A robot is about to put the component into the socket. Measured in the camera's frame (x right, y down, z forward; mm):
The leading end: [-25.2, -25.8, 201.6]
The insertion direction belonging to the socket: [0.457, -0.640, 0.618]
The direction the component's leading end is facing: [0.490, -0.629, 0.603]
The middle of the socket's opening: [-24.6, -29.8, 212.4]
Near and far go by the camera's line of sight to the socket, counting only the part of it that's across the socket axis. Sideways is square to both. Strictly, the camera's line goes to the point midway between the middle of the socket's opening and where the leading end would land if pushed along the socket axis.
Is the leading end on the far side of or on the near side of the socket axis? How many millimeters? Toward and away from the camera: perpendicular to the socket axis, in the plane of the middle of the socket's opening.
Near side, 7 mm
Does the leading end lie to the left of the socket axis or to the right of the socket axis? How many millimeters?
0 mm
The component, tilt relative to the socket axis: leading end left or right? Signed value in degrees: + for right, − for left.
2
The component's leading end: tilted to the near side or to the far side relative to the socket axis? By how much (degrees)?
Near side, 1°
